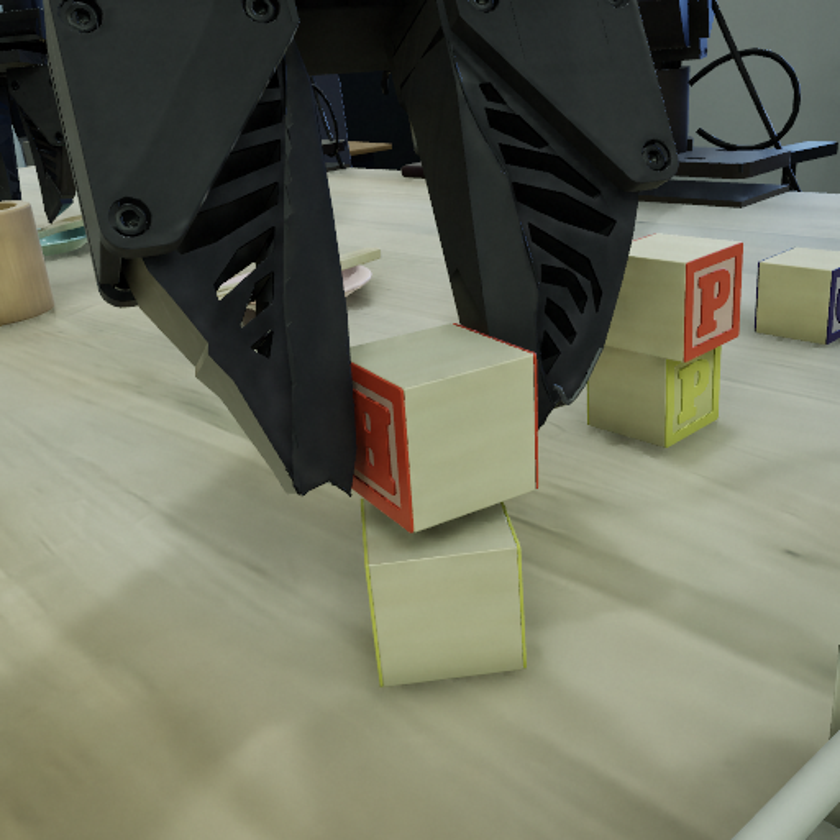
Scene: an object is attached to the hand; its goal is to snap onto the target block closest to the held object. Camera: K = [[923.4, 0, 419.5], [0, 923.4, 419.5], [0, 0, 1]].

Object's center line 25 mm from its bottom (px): (430, 371)
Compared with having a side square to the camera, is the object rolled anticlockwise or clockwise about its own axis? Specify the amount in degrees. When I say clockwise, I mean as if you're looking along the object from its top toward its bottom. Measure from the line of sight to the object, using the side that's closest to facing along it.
Anticlockwise, 31°
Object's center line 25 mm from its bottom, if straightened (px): (428, 371)
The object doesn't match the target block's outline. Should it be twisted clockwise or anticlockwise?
clockwise
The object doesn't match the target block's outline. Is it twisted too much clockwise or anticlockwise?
anticlockwise
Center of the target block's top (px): (435, 520)
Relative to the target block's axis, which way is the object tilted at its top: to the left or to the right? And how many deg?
Right, 1°
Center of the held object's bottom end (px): (437, 485)
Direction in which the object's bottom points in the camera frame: [0.06, 0.93, 0.37]
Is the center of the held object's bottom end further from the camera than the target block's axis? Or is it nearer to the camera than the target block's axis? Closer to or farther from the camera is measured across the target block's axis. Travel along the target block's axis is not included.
Further
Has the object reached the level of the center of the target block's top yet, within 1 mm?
No
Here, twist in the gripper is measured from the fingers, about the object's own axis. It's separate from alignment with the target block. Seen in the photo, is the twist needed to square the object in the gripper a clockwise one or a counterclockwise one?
It's a clockwise twist.
